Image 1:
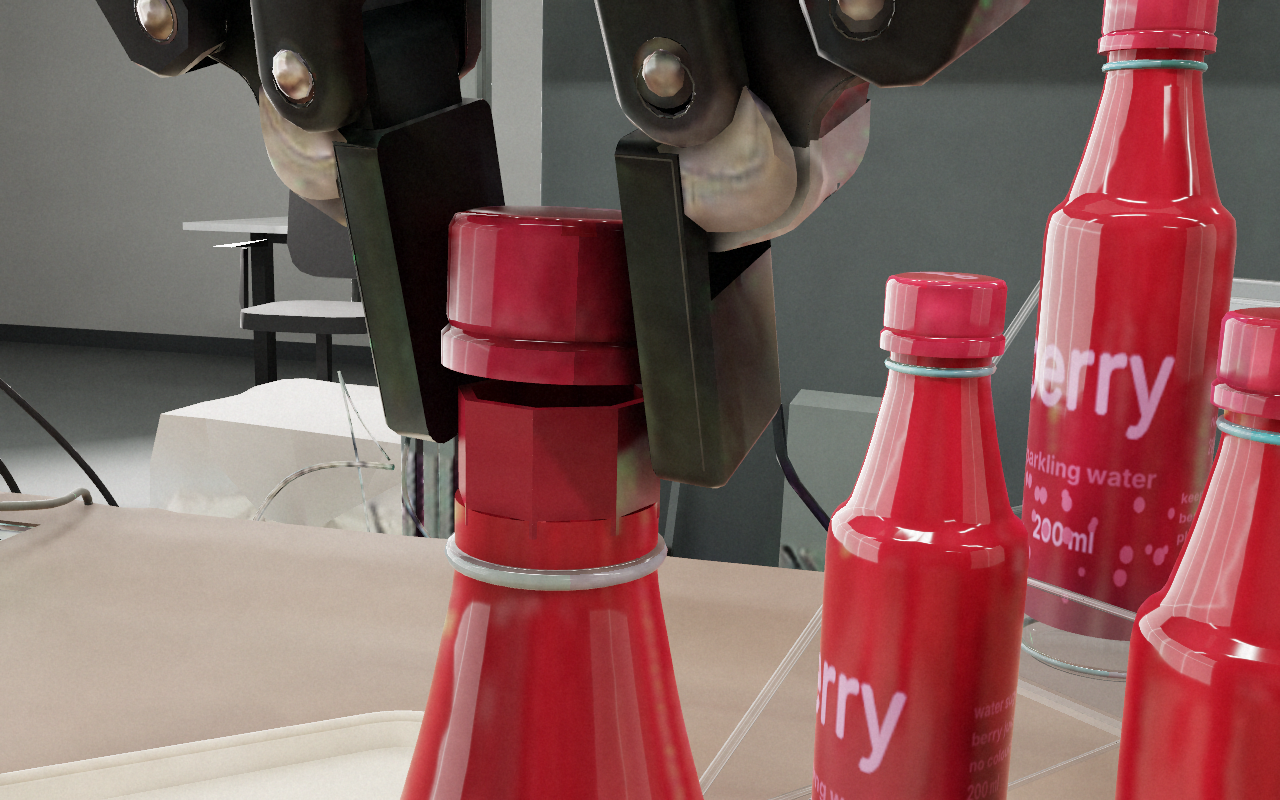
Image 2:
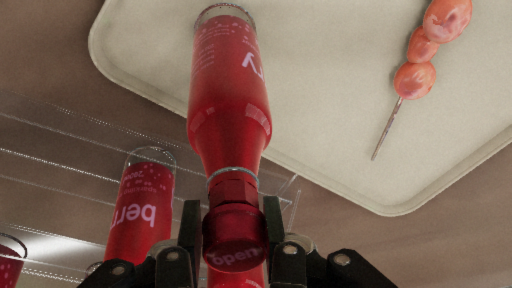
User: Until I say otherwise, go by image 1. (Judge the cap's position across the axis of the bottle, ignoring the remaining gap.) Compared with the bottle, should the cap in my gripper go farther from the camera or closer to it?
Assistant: It should go closer to the camera.

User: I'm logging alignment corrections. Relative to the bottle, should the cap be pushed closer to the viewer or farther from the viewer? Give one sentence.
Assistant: It should be pushed closer to the viewer.

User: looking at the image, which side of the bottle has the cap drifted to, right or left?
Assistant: right

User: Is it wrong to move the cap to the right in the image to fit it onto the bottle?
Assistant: Yes
